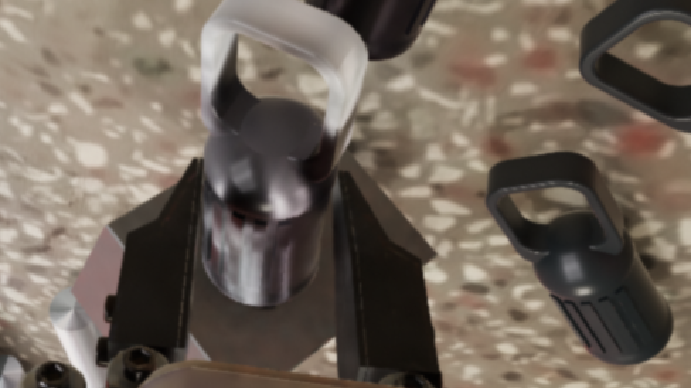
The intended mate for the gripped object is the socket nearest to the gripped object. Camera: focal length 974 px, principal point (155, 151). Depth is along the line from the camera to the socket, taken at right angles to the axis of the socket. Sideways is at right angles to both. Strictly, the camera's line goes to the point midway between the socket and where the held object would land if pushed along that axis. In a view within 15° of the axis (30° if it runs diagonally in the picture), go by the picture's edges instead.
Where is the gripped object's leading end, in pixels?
(260, 255)
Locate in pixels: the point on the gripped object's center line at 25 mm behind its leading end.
(267, 198)
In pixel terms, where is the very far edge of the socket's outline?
(287, 219)
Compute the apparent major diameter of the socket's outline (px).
113
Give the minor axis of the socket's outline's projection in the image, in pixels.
96
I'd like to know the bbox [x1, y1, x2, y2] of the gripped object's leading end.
[202, 205, 318, 307]
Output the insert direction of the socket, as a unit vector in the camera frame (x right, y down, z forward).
[-0.27, 0.50, 0.82]
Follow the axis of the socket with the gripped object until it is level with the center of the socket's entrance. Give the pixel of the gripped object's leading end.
(240, 277)
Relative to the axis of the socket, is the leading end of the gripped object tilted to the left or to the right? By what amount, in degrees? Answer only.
16° right
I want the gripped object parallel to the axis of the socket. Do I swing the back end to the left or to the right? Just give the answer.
Right
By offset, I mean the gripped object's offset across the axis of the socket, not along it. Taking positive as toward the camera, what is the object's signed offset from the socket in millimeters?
+8.3 mm
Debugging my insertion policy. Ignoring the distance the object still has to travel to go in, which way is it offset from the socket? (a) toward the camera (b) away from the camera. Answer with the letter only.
a
